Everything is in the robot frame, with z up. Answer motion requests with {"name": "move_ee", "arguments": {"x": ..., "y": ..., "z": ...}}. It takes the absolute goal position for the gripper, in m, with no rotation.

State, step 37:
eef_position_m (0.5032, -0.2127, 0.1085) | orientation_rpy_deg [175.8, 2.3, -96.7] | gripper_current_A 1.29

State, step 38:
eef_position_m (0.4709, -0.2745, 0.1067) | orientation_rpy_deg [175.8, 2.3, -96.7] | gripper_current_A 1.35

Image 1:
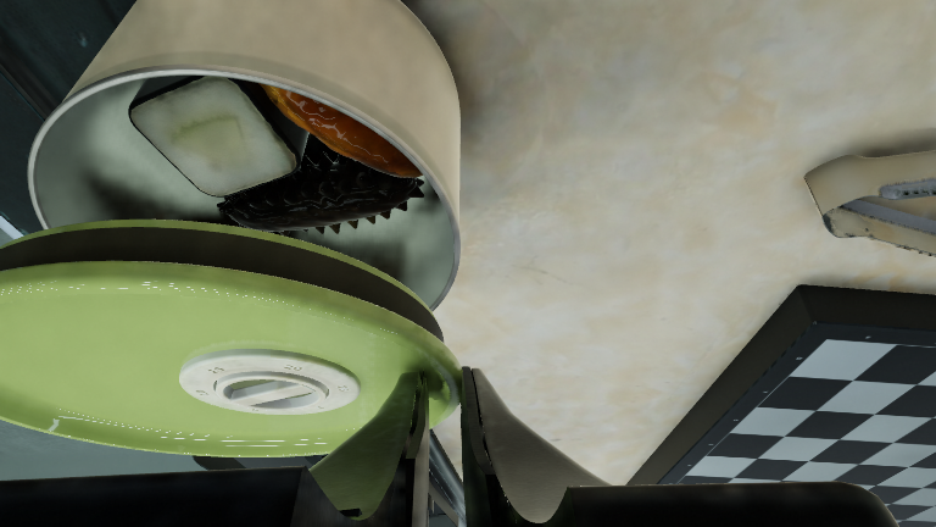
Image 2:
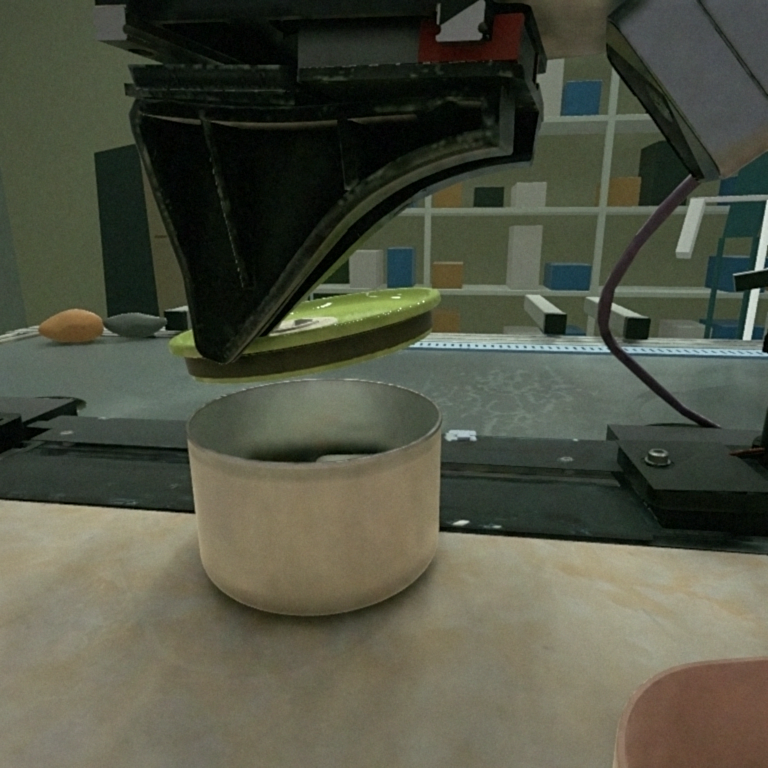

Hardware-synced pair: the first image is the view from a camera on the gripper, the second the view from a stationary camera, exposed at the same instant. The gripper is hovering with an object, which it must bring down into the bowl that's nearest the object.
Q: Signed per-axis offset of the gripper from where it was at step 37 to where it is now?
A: (-0.0323, -0.0618, -0.0018)
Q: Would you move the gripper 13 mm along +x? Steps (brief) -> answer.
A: Now at (0.4709, -0.2745, 0.1067)
Move by (0.0130, 0.0000, 0.0000)
x: 0.4709 + 0.0130 = 0.4839
y: -0.2745 + 0.0000 = -0.2745
z: 0.1067 + 0.0000 = 0.1067
Answer: {"name": "move_ee", "arguments": {"x": 0.4839, "y": -0.2745, "z": 0.1067}}
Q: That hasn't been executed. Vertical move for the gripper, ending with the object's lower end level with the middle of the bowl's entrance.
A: {"name": "move_ee", "arguments": {"x": 0.4709, "y": -0.2745, "z": 0.0759}}
